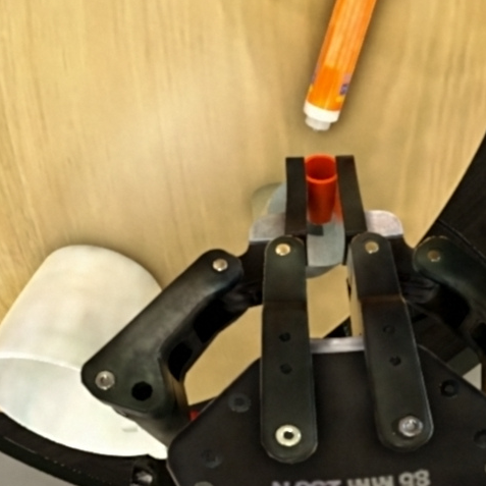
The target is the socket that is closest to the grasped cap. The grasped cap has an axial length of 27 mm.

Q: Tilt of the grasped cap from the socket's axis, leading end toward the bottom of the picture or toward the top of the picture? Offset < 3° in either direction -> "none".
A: down
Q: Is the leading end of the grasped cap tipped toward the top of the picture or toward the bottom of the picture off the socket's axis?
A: down
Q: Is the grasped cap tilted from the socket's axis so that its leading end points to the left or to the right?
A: right
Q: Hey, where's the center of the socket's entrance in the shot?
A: [317, 218]
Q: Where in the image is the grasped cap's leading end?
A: [319, 215]
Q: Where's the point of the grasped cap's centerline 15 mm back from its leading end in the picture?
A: [320, 190]
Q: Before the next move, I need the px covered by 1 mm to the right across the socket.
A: 2.4
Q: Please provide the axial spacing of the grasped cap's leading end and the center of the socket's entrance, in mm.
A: 3.2
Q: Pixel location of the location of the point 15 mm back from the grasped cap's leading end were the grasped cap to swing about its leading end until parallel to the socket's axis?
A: [331, 202]
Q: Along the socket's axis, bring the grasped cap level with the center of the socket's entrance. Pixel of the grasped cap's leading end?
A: [317, 217]
